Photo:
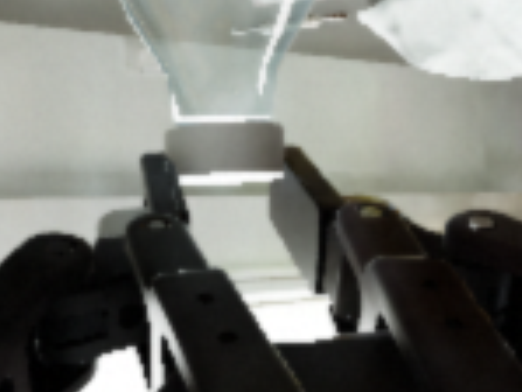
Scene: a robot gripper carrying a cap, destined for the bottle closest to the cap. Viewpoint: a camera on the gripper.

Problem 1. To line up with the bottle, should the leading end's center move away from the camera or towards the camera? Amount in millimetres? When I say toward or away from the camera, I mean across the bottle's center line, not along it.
Unclear from this view: somewhere between 8.0 mm towards and 16.0 mm away. A closer look or another angle would help.

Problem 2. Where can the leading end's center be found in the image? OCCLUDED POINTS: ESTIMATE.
[222, 131]

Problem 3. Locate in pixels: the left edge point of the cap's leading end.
[163, 134]

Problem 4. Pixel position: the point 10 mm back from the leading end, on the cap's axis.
[225, 170]

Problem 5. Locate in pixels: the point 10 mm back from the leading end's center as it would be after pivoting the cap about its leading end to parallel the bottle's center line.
[224, 170]

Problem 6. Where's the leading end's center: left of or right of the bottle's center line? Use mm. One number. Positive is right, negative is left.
-0.3

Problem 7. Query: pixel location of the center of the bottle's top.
[223, 120]

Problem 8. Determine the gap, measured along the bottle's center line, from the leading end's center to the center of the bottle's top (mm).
2.8 mm

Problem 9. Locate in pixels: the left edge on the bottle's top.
[173, 123]
